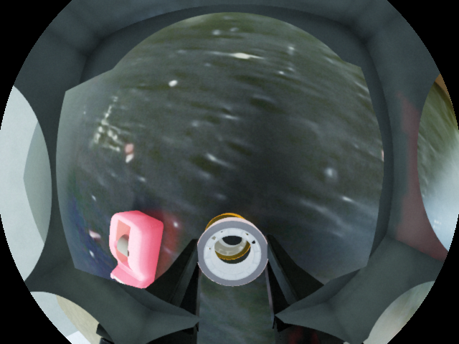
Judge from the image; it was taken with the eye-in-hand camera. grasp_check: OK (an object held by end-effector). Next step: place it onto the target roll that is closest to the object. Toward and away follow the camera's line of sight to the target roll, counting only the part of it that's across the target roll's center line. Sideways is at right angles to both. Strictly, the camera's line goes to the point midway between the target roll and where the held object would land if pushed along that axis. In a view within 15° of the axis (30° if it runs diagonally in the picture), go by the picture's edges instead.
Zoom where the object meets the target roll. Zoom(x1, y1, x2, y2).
zoom(180, 180, 310, 310)
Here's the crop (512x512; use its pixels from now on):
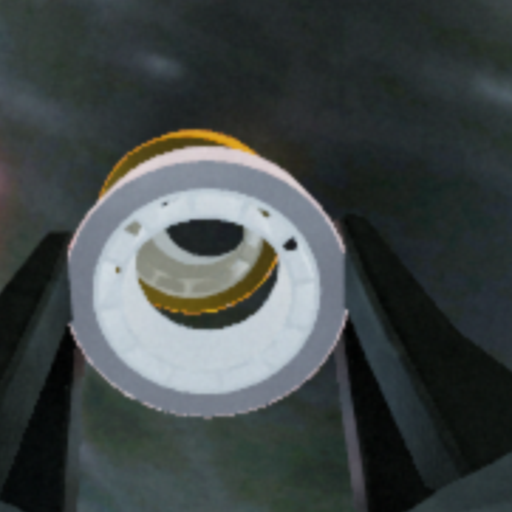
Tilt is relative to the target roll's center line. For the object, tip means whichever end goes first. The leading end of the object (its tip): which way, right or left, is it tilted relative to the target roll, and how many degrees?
Left, 7°
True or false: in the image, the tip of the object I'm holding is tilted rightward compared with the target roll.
False
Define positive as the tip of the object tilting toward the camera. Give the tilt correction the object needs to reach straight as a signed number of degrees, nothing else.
4
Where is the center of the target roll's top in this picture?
[187, 226]
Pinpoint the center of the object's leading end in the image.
[207, 266]
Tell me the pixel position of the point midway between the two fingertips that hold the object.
[206, 248]
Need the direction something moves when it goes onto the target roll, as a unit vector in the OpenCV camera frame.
[0.16, 0.17, 0.97]
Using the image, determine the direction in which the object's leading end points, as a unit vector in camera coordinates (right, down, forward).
[0.03, 0.18, 0.98]
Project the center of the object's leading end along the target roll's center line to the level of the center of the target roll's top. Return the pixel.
[226, 229]
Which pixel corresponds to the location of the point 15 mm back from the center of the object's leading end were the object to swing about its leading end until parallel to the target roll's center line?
[193, 292]
